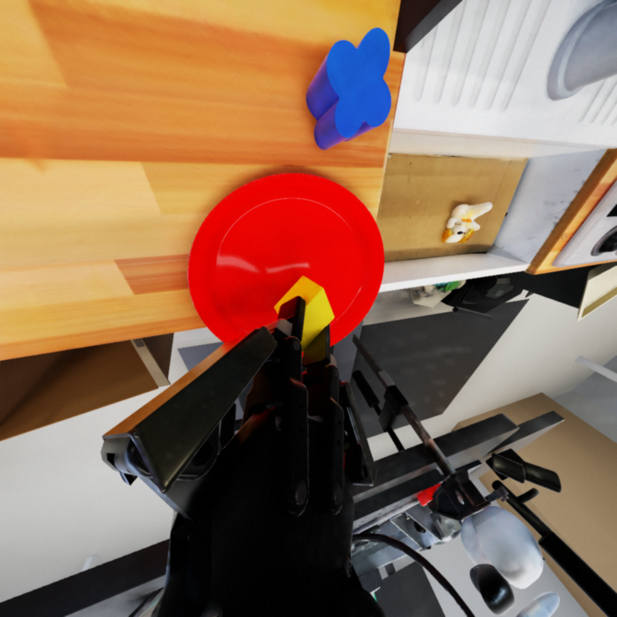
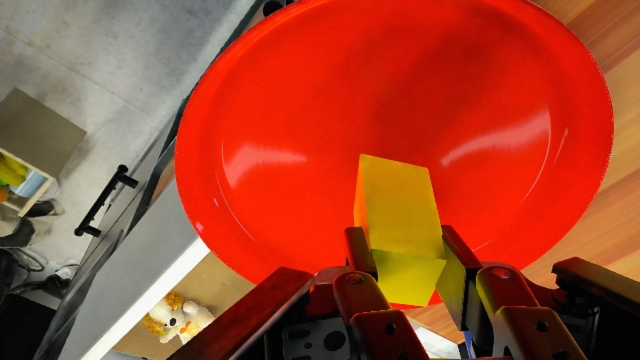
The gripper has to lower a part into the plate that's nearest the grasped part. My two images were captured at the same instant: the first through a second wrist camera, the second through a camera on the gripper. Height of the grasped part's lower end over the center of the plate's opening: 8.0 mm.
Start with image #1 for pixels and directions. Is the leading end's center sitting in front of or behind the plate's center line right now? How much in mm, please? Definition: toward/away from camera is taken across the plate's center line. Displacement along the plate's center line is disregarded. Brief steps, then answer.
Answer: Image #1: leading end at (294, 303), plate at (299, 291)
Image #2: leading end at (388, 191), plate at (387, 195)
Let g be the gap along the axis, d the offset away from image #1's camera, and s the offset to the right in image #1
s ≈ -8.7 mm
In image #1 it looks 7.8 mm out along the axis: 0.5 g + 0.86 d + 0.04 s = 7.8
In image #2 it looks -1.7 mm out along the axis: 0.69 g - 0.39 d + 0.61 s = -1.7
Solving: g = 8.0 mm, d = 4.8 mm
Answer: 4.8 mm behind

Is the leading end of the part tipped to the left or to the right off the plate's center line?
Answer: left

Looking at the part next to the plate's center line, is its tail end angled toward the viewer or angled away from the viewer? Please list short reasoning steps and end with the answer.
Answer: If it were straight, the part would be seen about 33° from end-on
It's seen about 29° from end-on
Its tail end leans 33 - 29 = 4° toward the viewer, so its leading end points away from the viewer
Answer: toward
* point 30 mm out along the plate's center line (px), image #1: (307, 307)
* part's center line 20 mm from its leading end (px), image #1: (302, 311)
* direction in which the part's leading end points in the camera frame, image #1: [-0.39, -0.38, 0.84]
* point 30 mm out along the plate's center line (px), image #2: (396, 248)
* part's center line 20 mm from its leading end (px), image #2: (394, 233)
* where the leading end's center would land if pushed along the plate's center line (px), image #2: (386, 178)
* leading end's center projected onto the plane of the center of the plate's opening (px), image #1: (292, 299)
